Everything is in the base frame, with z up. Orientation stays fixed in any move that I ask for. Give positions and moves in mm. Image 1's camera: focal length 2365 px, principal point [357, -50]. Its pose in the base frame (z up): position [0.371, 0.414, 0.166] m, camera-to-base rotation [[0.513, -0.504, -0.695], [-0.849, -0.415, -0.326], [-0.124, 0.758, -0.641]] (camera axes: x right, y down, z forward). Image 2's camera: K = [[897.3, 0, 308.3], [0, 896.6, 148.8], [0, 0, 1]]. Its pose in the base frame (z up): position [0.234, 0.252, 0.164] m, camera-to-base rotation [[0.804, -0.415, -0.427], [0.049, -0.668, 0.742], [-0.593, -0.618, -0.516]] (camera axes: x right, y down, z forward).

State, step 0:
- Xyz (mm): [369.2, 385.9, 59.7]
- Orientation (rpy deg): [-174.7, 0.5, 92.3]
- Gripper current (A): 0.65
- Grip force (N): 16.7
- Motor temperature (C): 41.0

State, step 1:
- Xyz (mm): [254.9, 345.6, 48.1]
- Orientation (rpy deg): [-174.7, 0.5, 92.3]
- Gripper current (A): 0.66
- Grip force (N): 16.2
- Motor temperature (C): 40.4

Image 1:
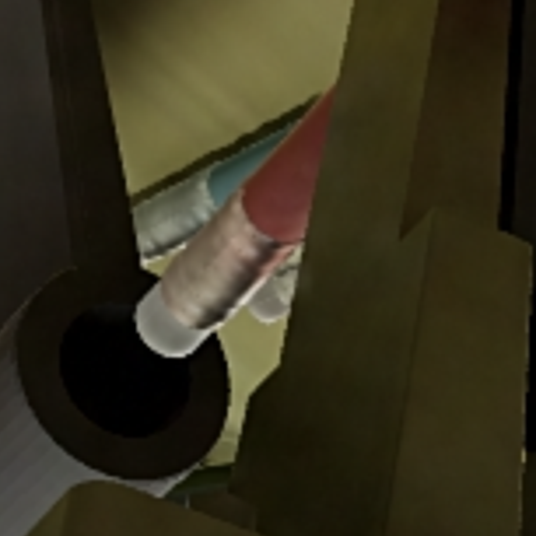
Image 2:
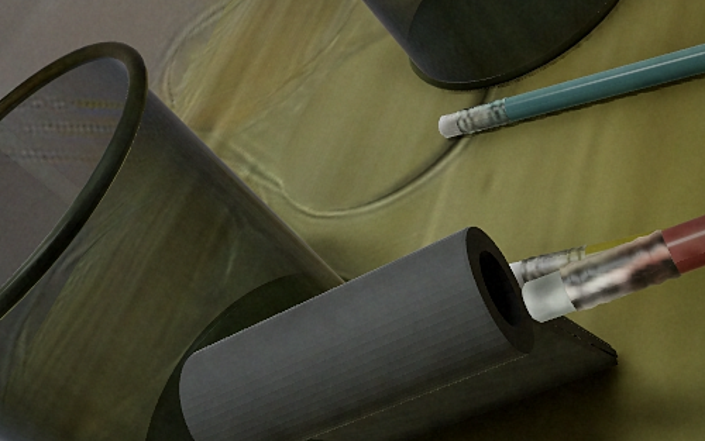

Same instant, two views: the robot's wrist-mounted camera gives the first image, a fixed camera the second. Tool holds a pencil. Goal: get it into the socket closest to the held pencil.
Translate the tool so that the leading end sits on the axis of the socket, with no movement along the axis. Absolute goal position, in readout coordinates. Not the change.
[254.8, 347.5, 51.9]
